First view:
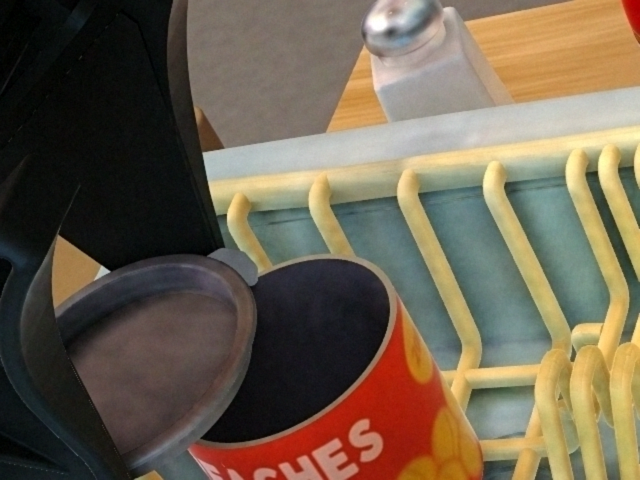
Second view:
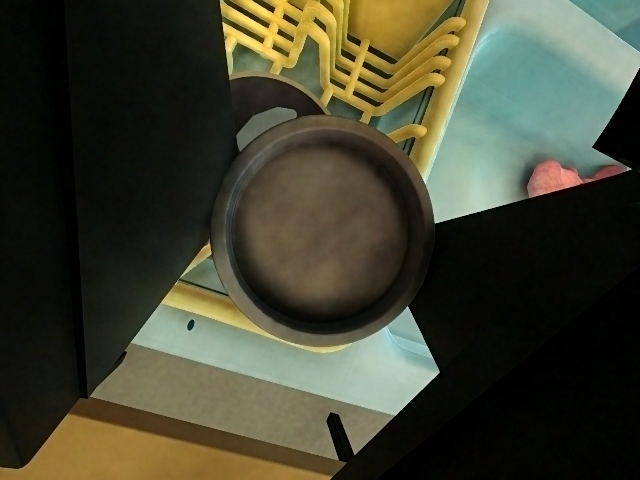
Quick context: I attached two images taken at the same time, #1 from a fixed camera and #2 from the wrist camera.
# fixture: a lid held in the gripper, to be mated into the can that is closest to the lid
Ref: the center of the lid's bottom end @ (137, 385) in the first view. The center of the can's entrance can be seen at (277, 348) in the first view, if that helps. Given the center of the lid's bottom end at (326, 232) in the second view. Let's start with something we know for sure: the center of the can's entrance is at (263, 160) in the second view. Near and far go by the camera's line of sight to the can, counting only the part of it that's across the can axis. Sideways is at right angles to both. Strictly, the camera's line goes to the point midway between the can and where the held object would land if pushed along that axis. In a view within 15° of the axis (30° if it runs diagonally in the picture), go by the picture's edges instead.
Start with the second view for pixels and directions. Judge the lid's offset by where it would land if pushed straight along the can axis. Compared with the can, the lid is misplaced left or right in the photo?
Right
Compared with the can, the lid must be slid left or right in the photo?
Left
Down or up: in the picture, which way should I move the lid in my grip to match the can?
up
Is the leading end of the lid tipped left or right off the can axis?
Left
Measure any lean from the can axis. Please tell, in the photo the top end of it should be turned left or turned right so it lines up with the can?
left
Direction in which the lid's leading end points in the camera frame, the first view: [0.42, 0.69, 0.60]
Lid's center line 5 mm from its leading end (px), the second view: (330, 233)
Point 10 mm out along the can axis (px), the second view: (263, 153)
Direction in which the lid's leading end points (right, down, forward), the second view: [-0.23, -0.05, 0.97]
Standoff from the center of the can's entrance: 19.4 mm
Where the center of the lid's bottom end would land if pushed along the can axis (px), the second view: (314, 231)
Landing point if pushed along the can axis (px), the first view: (177, 441)
